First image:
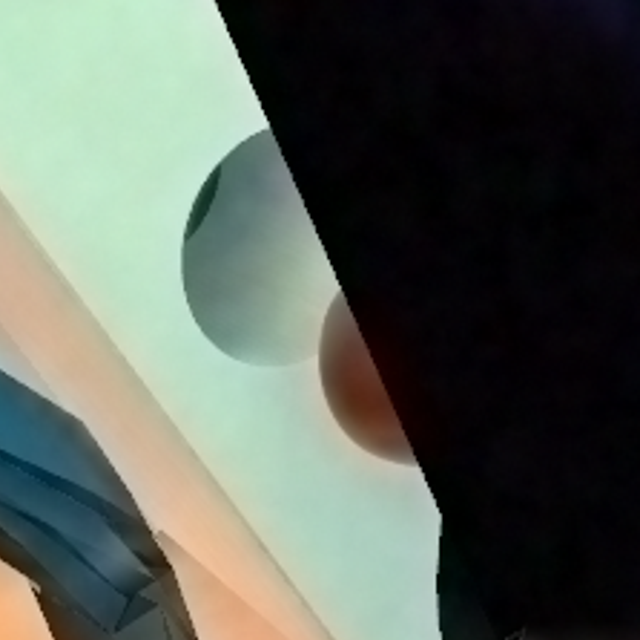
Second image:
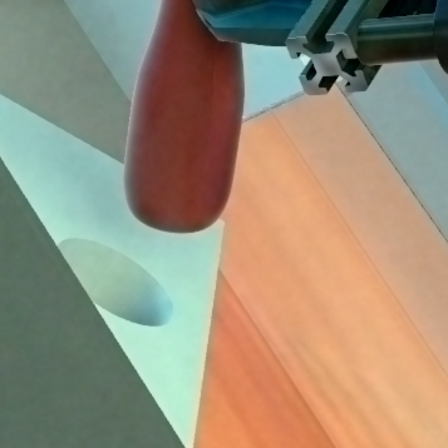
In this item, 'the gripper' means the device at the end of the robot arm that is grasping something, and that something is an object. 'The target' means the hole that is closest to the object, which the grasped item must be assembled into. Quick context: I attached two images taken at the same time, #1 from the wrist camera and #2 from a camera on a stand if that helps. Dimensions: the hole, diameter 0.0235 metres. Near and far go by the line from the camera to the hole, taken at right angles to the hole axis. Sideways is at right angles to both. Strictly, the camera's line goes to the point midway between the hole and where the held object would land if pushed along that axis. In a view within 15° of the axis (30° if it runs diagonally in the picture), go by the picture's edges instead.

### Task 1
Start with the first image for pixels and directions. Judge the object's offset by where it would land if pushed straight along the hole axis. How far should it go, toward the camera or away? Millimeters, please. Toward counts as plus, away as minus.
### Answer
+6.0 mm

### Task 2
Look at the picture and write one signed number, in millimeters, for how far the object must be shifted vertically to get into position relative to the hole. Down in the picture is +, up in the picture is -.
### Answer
-6.1 mm

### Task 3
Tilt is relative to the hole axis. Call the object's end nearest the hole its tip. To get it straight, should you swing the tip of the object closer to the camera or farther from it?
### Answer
farther

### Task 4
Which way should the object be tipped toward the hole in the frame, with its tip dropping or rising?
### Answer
rising
